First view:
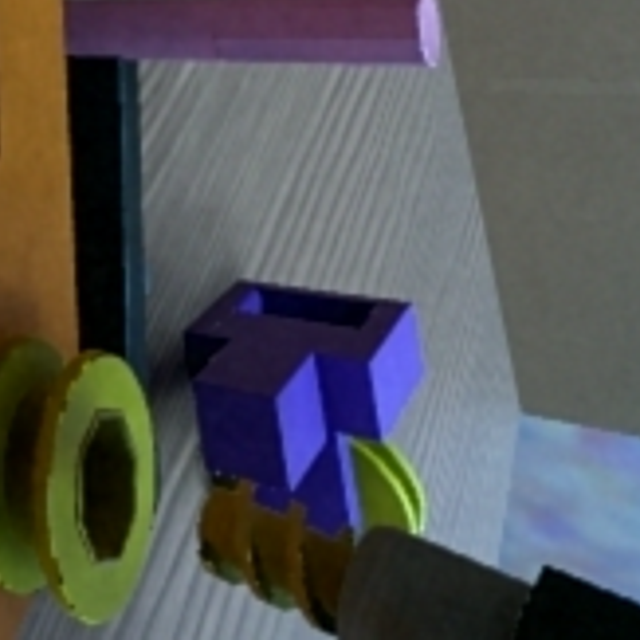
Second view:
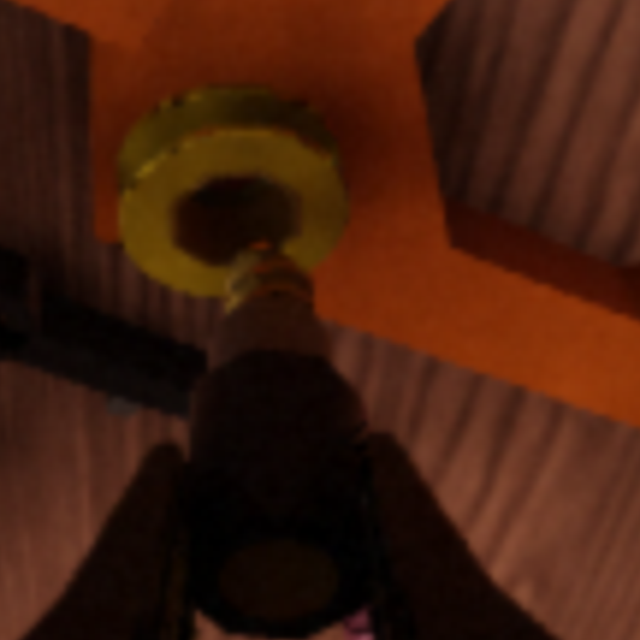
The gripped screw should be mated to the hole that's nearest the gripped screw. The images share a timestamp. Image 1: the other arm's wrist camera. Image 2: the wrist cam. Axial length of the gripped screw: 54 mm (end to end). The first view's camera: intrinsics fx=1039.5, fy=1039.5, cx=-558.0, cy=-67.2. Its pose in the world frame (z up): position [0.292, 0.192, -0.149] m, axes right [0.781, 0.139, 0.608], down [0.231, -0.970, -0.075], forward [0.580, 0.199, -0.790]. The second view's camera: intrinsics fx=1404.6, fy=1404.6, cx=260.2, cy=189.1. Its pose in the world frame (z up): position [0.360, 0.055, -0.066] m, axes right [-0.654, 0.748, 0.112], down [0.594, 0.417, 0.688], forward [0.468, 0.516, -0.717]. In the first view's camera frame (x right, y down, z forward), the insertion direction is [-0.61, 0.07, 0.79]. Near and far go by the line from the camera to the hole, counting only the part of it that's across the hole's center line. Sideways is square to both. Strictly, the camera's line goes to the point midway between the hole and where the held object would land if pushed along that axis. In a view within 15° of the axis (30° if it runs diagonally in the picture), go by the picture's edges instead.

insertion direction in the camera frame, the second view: [-0.11, -0.69, 0.72]
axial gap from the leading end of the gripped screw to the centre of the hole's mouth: 1.27 cm
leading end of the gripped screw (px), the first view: (211, 518)
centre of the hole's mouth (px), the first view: (110, 486)
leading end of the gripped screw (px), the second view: (268, 271)

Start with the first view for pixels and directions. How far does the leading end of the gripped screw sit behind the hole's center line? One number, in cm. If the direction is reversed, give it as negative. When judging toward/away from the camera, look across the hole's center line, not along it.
-0.42

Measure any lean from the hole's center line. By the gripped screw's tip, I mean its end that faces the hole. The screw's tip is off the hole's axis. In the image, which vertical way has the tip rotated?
Up

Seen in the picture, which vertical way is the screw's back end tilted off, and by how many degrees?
Down, 10°
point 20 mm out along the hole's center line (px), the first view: (296, 543)

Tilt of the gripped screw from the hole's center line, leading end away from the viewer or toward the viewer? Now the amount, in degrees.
away, 1°
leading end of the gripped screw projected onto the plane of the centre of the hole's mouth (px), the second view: (258, 207)
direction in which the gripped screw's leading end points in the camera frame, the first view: [-0.54, -0.08, 0.84]
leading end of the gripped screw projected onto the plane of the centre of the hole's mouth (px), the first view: (97, 483)
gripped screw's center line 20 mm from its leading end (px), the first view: (427, 621)
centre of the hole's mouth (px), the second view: (236, 222)
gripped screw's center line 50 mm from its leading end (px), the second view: (278, 555)
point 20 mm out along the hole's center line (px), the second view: (251, 325)

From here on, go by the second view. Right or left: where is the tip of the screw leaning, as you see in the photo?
right

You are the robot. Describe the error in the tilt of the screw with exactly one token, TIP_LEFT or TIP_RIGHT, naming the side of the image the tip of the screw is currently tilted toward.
TIP_RIGHT
